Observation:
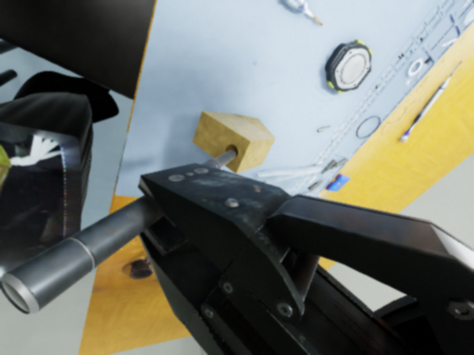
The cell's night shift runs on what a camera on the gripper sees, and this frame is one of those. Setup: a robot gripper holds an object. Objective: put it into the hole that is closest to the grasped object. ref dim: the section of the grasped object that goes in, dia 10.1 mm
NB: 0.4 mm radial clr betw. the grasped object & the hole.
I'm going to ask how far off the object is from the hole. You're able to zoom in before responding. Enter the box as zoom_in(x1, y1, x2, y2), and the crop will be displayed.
zoom_in(170, 120, 270, 220)
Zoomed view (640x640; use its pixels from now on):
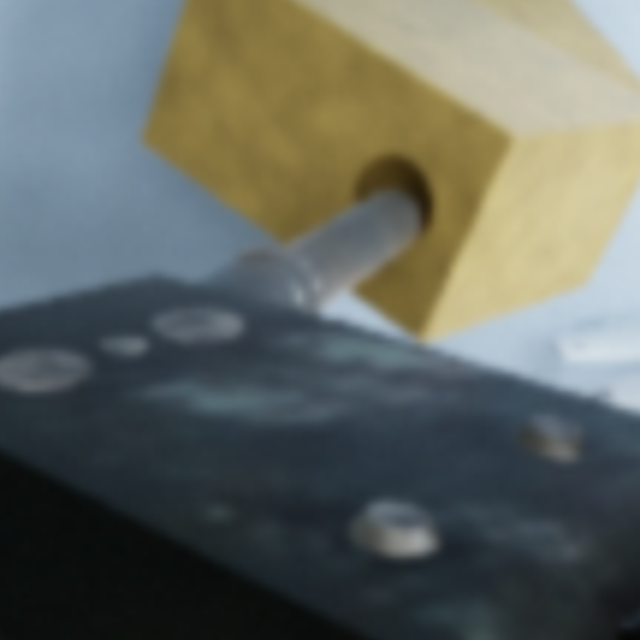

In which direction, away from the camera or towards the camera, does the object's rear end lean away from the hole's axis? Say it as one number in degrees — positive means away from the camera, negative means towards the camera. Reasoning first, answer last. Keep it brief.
Leading end at (396, 216)
20 mm back along its center line: (322, 265)
If it were straight, that would be at (284, 238)
The difference has a component of 28.2 px towards the camera
At about 7.98 px/mm, that's 28.2 / 7.98 = 3.5 mm
Its rear end leans asin(3.5 / 20) = 10° that way, so its leading end points away from the camera
Answer: -10

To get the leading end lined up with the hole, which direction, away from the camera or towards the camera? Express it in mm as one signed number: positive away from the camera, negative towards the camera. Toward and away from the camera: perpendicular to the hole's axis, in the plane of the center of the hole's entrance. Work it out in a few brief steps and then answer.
Leading end at (396, 216), hole at (392, 202)
Gap along the axis ≈ 5.4 mm
Pushed straight in, it lands at (422, 211)
Its miss has a component of 27.1 px towards the camera
Scale that way ≈ 7.2 px/mm
Offset = 27.1 / 7.2 = 3.8 mm
Answer: 3.8

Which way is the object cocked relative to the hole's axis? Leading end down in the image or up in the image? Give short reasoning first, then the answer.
Leading end at (396, 216)
20 mm back along its center line: (322, 265)
If it were straight, that would be at (284, 238)
The difference has a component of 32.9 px down in the image
At about 10.22 px/mm, that's 32.9 / 10.22 = 3.2 mm
Its rear end leans asin(3.2 / 20) = 9° that way, so its leading end points up in the image
Answer: Up

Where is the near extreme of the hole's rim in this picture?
(432, 194)

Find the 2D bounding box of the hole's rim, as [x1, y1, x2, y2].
[354, 154, 432, 248]

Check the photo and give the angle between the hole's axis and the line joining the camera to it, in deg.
34
